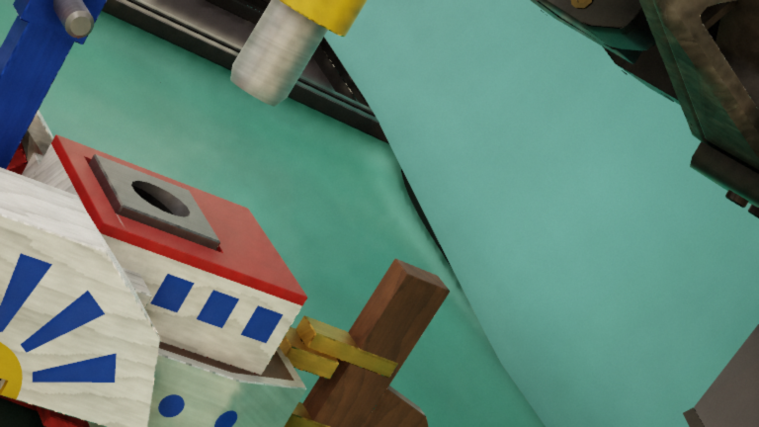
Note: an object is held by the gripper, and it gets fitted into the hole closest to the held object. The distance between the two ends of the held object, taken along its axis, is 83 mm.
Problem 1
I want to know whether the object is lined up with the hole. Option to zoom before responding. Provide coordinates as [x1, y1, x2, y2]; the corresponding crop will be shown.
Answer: [30, 0, 440, 410]
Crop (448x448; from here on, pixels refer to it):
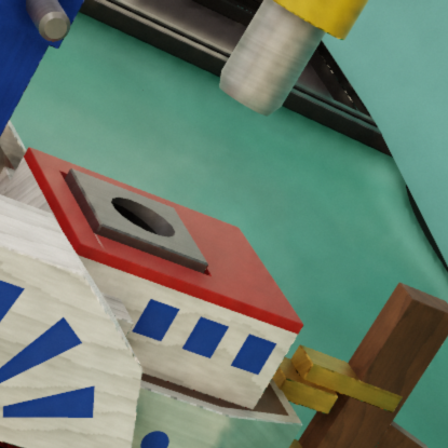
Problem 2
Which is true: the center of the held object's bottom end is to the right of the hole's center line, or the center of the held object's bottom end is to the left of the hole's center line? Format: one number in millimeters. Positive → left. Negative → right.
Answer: -6.1
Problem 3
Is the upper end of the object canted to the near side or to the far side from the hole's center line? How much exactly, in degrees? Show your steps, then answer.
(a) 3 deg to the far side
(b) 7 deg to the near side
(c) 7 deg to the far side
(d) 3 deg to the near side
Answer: Lower end at (243,101)
20 mm back along its center line: (294,16)
If it were straight, that would be at (292,16)
The difference has a component of 2.3 px to the far side
At about 0.94 px/mm, that's 2.3 / 0.94 = 2.4 mm
Its upper end leans asin(2.4 / 20) = 7° that way, so its lower end points to the near side
So: c
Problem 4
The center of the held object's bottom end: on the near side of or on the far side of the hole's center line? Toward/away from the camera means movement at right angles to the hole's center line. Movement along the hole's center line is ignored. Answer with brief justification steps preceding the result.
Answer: Lower end at (243,101), hole at (143,217)
Gap along the axis ≈ 32.8 mm
Pushed straight in, it lands at (166,235)
Its miss has a component of 5.0 px to the near side
Scale that way ≈ 1.44 px/mm
Offset = 5.0 / 1.44 = 3.5 mm
So: near side
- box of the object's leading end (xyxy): [216, 84, 270, 117]
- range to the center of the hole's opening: 45.8 cm
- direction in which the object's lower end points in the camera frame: [-0.52, 0.84, 0.13]
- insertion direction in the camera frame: [-0.50, 0.83, 0.25]
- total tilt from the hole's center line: 7 deg
